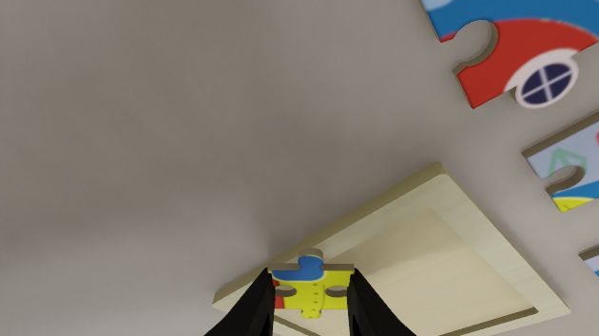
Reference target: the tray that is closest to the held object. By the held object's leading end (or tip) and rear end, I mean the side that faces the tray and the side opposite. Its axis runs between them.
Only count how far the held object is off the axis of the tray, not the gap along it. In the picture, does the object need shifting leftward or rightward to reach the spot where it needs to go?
It needs shifting rightward.

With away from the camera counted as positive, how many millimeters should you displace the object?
26 mm
